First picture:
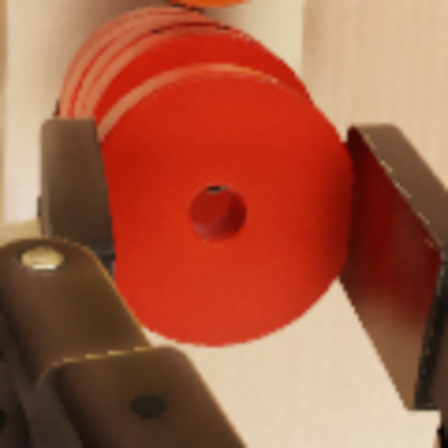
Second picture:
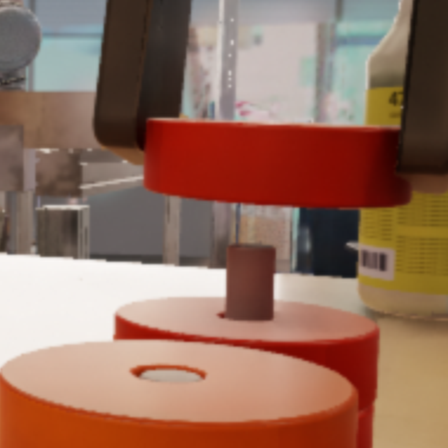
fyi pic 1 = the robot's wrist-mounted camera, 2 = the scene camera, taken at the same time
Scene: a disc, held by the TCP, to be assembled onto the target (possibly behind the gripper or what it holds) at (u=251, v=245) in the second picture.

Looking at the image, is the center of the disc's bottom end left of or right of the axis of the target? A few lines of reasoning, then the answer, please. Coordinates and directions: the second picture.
Leading end at (272,194), target at (251,245)
Gap along the axis ≈ 7.2 mm
Pushed straight on, it lands at (270,244)
Its miss has a component of 18.7 px right
Scale that way ≈ 7.2 px/mm
Offset = 18.7 / 7.2 = 2.6 mm
Answer: right
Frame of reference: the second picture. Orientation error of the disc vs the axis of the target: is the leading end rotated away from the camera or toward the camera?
away
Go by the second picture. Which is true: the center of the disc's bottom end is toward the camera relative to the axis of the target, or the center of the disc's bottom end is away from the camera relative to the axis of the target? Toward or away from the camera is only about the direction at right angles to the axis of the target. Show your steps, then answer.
The second picture: leading end at (272,194), target at (251,245)
The first picture: leading end at (209,197), target at (215,170)
Let g be the gap along the axis, d the offset away from the second picture's camera, and s the offset to the right in the second picture
s ≈ 2.6 mm
In the second picture it looks 7.4 mm out along the axis: 1.0 g + 0.1 d = 7.4
In the first picture it looks 2.1 mm out along the axis: 0.31 g + 0.78 d - 0.55 s = 2.1
Solving: g = 7.2 mm, d = 1.7 mm
Answer: away
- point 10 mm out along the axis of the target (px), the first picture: (230,186)
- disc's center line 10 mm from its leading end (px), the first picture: (222,213)
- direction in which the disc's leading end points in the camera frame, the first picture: [-0.10, -0.11, 0.99]
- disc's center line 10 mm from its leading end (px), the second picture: (277,124)
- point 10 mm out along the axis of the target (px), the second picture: (254,175)
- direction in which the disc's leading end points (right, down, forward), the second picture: [-0.04, 0.99, 0.12]
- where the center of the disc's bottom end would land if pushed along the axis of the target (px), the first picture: (198,184)
